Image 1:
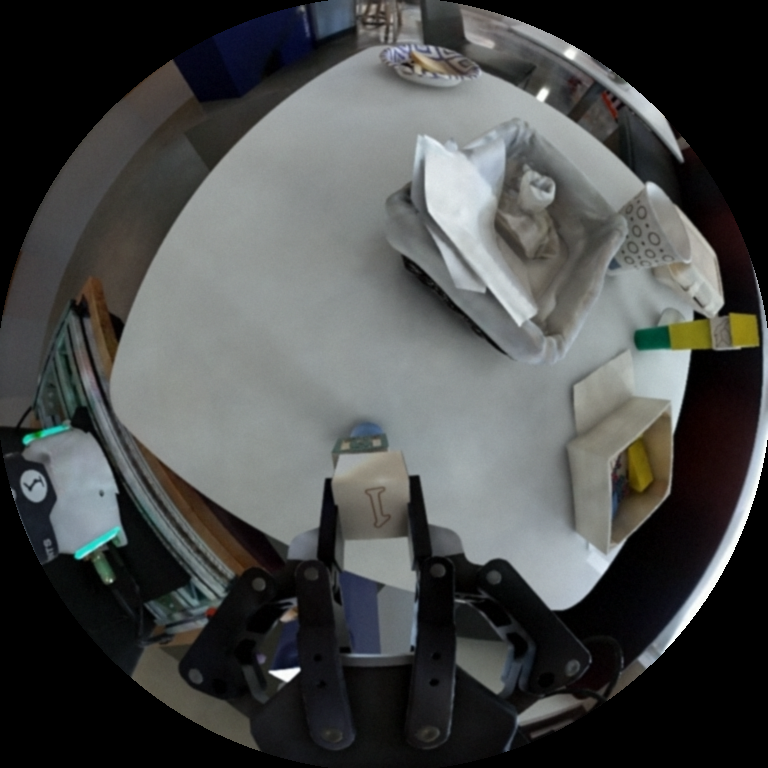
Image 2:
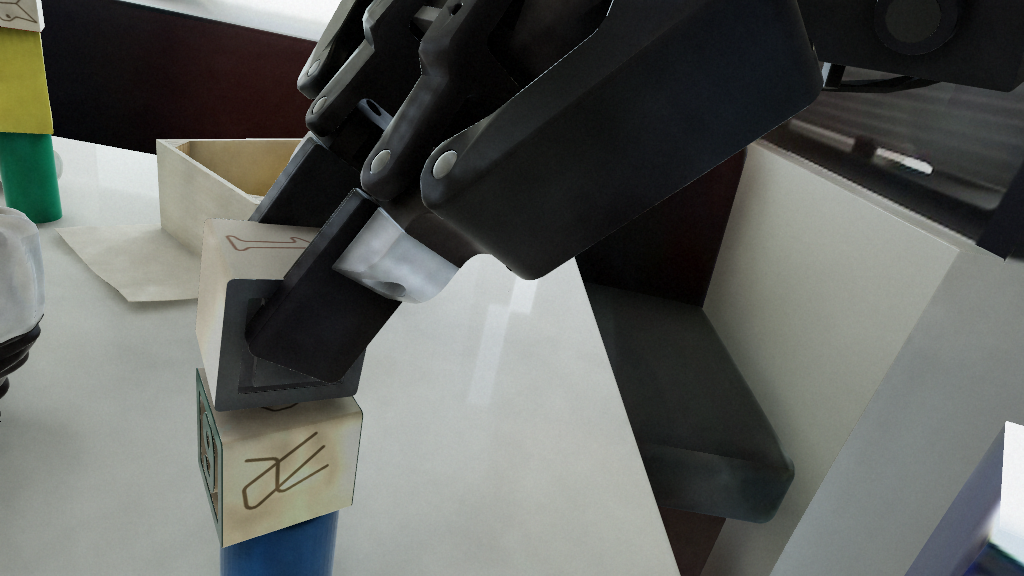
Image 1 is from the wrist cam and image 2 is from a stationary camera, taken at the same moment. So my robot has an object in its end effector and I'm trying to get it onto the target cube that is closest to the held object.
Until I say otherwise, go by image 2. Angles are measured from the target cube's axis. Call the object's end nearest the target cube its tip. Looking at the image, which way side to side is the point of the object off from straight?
Left

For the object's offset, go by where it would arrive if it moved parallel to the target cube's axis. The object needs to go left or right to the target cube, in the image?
Right

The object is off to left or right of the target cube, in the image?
Left

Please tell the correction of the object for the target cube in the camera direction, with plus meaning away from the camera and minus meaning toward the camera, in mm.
-4.7 mm

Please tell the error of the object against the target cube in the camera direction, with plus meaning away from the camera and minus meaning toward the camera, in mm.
+4.7 mm

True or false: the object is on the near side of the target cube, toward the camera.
False

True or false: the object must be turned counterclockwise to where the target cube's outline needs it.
True

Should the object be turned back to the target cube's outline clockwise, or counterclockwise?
counterclockwise

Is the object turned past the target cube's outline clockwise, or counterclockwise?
clockwise
